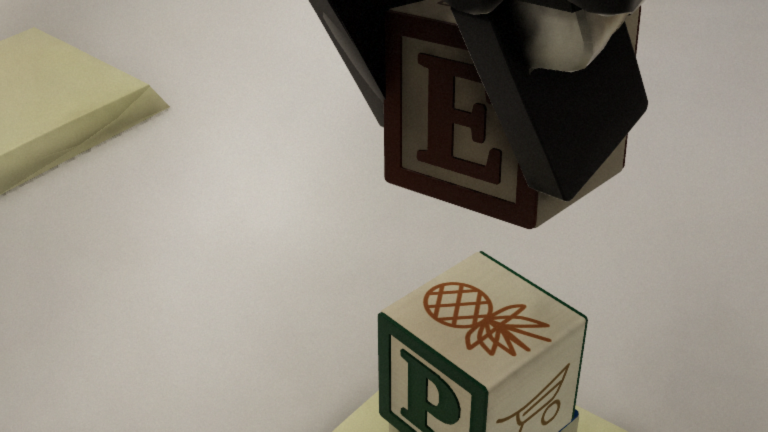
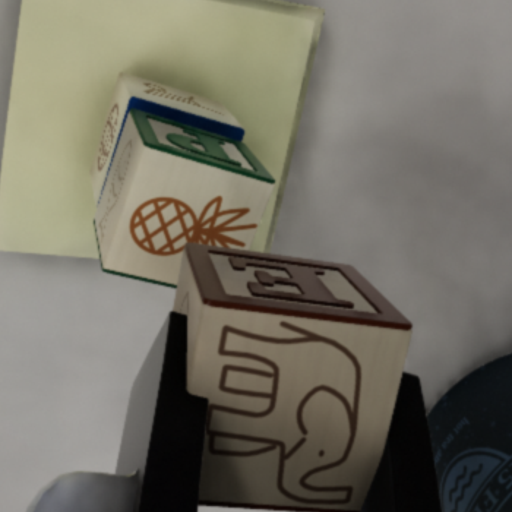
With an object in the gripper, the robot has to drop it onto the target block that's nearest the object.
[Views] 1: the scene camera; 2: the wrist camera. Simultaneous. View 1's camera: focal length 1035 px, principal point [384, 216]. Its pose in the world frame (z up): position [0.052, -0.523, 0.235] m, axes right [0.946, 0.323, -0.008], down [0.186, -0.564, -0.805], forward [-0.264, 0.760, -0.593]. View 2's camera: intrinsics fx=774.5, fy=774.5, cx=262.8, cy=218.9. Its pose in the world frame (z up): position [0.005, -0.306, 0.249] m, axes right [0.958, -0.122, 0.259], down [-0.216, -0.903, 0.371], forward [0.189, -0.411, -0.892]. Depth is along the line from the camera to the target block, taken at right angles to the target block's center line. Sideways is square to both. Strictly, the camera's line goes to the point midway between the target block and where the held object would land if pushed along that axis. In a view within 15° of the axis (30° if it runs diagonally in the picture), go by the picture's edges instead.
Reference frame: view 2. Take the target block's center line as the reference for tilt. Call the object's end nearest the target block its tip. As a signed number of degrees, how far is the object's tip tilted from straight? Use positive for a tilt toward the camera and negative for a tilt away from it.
-10.1°

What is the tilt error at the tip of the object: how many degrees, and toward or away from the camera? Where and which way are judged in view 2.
10.1° away from the camera

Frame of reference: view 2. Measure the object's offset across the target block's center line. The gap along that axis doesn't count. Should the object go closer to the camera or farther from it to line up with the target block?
Closer

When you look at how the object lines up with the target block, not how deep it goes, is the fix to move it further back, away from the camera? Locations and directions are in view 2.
No

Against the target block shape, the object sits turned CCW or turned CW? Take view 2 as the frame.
CCW

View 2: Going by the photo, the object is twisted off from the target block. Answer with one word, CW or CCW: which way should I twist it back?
CW

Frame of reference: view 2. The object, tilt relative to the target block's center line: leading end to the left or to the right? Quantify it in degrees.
0.7° right
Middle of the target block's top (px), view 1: [482, 314]
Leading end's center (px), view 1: [505, 176]
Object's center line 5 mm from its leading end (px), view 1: [506, 149]
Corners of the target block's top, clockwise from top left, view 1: [375, 311], [479, 248], [590, 316], [486, 392]
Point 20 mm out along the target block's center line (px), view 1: [487, 233]
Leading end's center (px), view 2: [254, 334]
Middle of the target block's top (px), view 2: [190, 226]
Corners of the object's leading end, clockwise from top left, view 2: [184, 241], [352, 264], [318, 420], [155, 405]
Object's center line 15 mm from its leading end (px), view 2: [270, 370]
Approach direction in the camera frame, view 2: [-0.26, -0.37, 0.89]
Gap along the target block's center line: 37.4 mm
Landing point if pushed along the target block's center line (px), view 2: [211, 247]
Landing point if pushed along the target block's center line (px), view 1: [493, 338]

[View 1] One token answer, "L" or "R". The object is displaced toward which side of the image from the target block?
R
